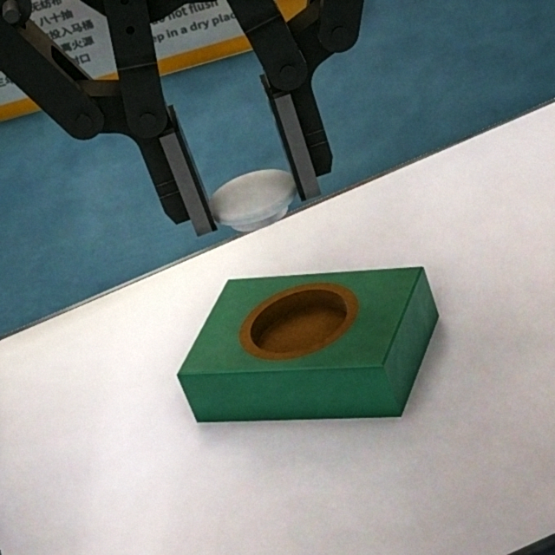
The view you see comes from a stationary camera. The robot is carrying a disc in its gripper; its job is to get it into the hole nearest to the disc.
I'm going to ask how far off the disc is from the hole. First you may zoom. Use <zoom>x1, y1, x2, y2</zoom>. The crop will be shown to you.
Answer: <zoom>150, 70, 460, 380</zoom>
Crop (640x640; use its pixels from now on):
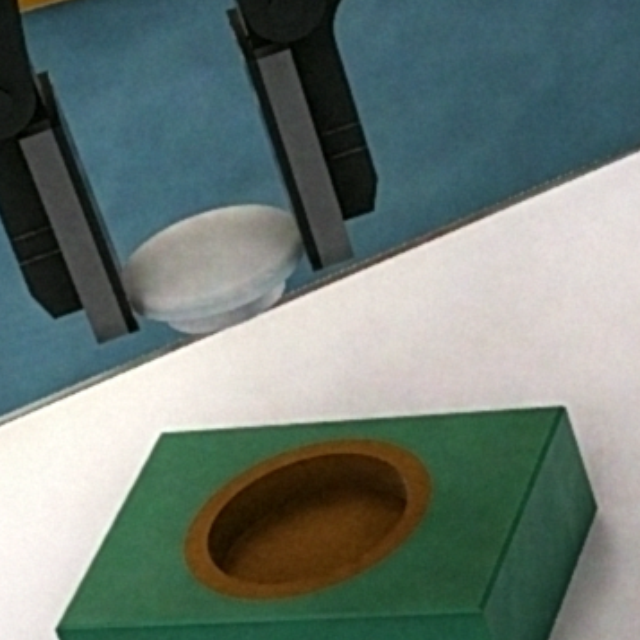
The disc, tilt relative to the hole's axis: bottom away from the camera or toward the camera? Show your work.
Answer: If it were straight, the disc would be seen about 60° from end-on
It's seen about 63° from end-on
Its top leans 63 - 60 = 3° away from the camera, so its bottom points toward the camera
So: toward
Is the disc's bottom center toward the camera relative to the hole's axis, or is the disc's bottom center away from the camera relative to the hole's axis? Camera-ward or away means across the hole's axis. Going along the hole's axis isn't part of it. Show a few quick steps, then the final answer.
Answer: Bottom at [225, 299], hole at [306, 517]
Gap along the axis ≈ 33.4 mm
Pushed straight in, it lands at [289, 471]
Its miss has a component of 49.4 px away from the camera
Scale that way ≈ 3.47 px/mm
Offset = 49.4 / 3.47 = 14.2 mm
So: away
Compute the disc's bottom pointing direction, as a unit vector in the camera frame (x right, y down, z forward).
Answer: [0.29, 0.83, 0.48]
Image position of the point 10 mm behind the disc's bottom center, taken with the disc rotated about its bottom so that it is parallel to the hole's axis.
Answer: [205, 245]
